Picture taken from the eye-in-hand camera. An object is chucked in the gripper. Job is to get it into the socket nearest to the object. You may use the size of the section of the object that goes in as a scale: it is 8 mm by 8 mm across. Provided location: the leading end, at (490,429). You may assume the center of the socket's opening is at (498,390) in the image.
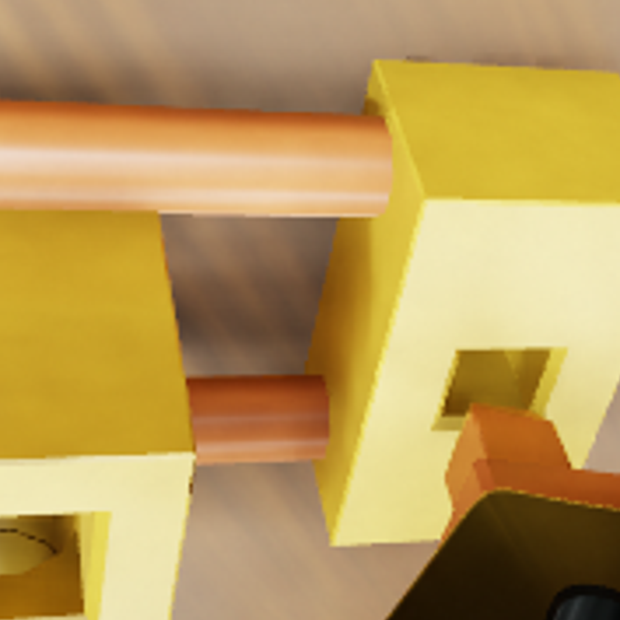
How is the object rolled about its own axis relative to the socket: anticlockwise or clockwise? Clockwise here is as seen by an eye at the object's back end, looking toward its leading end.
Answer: clockwise
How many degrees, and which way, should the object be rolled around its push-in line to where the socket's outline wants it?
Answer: 8° counterclockwise.
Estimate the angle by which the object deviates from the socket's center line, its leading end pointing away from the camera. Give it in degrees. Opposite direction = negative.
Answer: 9
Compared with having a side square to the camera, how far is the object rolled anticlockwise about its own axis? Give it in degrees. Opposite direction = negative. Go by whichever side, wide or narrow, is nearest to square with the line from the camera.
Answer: -35
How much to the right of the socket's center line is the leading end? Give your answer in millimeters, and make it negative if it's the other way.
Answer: -1.9
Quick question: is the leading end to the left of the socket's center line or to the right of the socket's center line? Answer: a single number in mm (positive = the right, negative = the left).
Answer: -1.9
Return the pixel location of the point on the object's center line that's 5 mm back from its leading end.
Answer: (504,466)
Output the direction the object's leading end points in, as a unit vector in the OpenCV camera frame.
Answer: [-0.21, -0.56, 0.80]
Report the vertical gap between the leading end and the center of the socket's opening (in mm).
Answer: 4.1
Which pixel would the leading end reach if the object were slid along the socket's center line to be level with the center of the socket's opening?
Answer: (479,396)
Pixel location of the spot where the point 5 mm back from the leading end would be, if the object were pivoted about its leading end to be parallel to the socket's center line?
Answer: (505,472)
